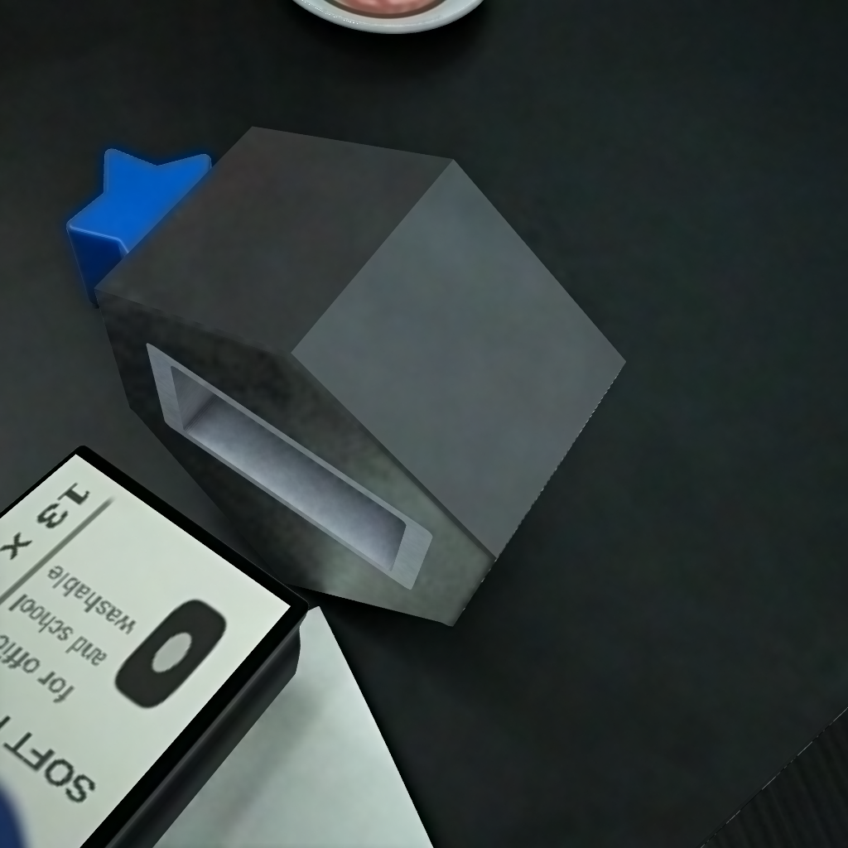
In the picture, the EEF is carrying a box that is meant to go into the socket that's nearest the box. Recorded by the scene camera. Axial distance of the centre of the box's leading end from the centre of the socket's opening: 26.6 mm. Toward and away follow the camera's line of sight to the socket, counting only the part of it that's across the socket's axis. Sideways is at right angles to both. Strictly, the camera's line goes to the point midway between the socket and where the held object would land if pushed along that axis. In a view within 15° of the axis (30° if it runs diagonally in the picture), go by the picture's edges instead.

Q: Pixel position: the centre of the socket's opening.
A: (286, 473)
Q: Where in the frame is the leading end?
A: (194, 558)
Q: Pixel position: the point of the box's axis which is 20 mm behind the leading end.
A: (117, 637)
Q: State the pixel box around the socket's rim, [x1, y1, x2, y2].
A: [169, 363, 407, 572]
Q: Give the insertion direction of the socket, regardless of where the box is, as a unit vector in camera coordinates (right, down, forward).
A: [0.55, -0.74, 0.40]
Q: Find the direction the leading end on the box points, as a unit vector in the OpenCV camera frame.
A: [0.55, -0.61, 0.58]
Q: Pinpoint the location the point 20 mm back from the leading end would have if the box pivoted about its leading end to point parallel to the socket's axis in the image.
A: (122, 647)
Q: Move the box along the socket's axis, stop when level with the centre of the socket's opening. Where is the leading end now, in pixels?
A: (280, 451)
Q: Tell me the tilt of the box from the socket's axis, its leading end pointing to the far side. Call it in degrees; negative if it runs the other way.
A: 11
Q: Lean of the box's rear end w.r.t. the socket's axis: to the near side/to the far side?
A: near side
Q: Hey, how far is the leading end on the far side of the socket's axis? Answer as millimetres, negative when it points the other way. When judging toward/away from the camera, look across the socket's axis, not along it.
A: -9.4
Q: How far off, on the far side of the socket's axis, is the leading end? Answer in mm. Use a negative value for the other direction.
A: -9.4
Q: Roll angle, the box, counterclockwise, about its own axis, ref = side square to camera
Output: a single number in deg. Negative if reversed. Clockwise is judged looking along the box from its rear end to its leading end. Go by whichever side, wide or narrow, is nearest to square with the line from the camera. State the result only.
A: 19
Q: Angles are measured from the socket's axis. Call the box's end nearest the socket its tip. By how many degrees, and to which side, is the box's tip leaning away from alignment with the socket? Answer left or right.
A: 5 degrees, right
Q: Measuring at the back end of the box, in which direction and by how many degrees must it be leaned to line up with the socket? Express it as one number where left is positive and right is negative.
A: -5°
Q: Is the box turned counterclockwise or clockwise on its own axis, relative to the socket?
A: counterclockwise
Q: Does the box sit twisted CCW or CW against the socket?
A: It sits twisted 4° CCW.
